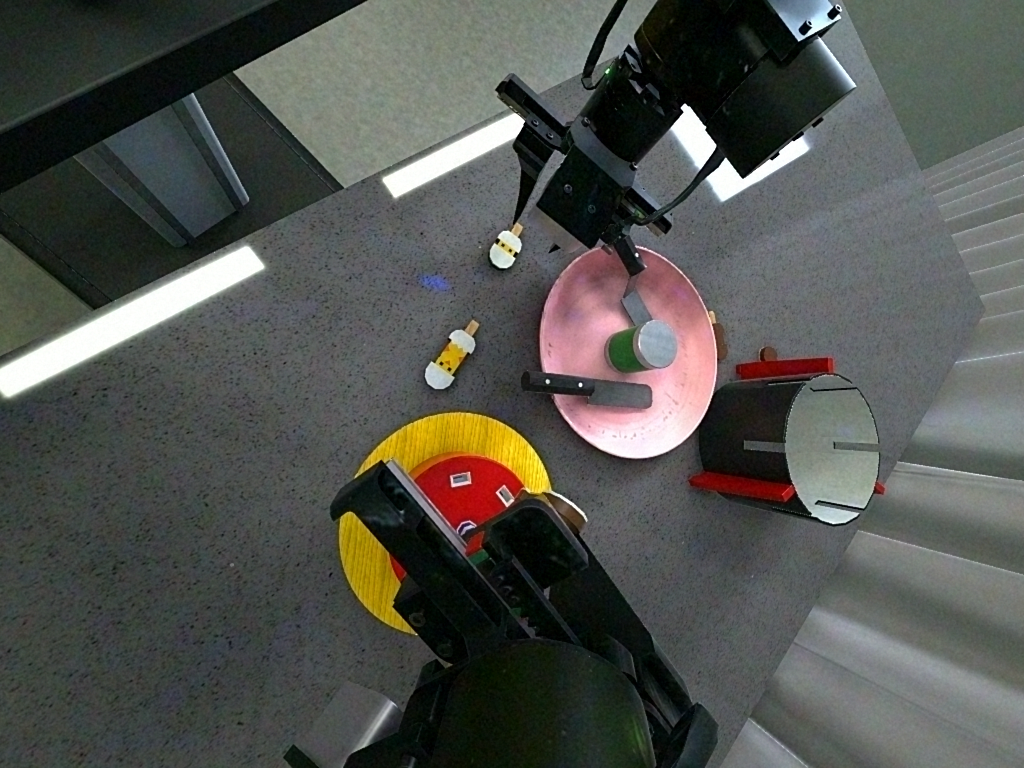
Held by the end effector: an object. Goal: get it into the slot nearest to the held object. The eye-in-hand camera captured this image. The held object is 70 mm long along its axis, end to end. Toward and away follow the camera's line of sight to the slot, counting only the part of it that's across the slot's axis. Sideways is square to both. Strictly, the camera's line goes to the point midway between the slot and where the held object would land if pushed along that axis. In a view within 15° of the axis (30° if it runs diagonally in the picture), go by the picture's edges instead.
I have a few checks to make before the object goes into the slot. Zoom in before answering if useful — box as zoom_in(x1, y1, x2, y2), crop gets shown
zoom_in(470, 440, 570, 540)
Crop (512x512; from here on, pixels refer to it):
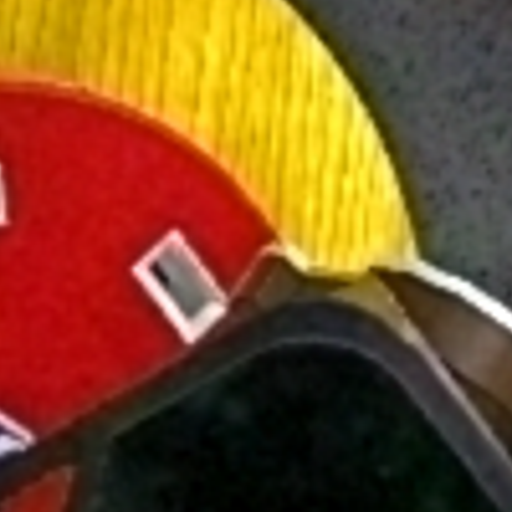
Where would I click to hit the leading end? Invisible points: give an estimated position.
(245, 321)
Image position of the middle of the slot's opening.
(182, 287)
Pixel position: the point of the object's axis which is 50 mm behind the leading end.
(436, 362)
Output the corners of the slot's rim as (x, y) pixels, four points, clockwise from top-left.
(142, 269), (173, 241), (221, 305), (190, 333)
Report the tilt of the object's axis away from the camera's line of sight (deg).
24.5°
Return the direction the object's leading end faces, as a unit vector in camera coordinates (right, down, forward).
[-0.39, 0.19, 0.90]
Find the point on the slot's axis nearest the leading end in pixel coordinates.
(248, 324)
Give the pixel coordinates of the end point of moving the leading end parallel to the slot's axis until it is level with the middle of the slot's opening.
(179, 284)
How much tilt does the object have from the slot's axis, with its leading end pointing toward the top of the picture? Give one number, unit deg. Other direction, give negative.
-6.9
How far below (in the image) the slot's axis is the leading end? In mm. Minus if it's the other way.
-0.2
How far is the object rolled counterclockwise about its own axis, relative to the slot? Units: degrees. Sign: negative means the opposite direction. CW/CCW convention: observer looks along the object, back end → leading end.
10.2
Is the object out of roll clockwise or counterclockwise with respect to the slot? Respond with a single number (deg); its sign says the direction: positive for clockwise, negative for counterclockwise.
-10.2
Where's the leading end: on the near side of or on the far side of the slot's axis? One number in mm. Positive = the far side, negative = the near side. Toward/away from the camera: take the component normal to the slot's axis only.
-0.7
